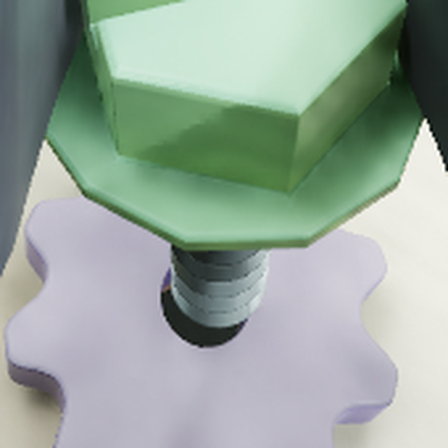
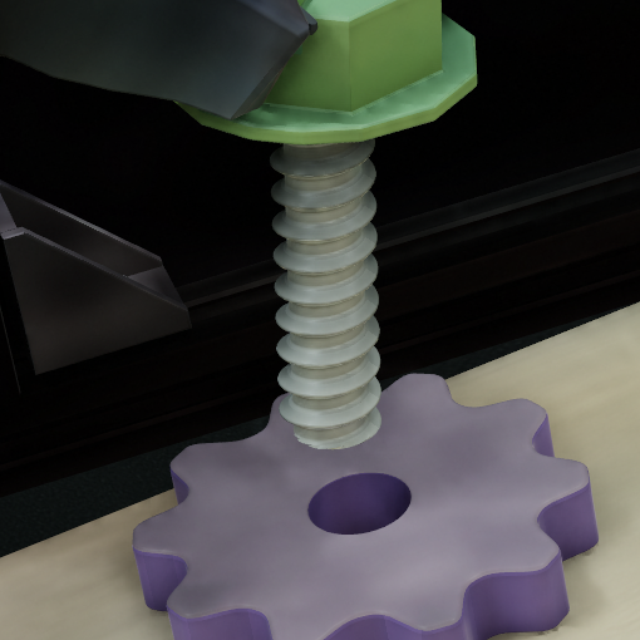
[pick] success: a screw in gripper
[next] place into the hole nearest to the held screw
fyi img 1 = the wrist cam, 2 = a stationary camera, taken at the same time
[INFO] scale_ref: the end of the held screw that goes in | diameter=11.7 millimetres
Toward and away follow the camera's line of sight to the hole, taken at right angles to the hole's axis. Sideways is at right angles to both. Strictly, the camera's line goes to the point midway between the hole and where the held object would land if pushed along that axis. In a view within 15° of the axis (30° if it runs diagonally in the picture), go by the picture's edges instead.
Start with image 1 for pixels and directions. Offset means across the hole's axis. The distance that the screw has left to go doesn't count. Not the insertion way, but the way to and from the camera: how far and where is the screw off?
1.6 mm too close to the camera
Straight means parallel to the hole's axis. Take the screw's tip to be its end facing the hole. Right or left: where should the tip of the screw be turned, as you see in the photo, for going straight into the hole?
left
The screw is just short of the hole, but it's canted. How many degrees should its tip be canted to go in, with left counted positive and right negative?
+8°
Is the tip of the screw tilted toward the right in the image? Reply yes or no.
yes
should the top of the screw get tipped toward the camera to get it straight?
yes
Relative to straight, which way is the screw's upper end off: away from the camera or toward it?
Its upper end is off away from the camera.
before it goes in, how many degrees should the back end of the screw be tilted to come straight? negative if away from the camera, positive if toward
+2°
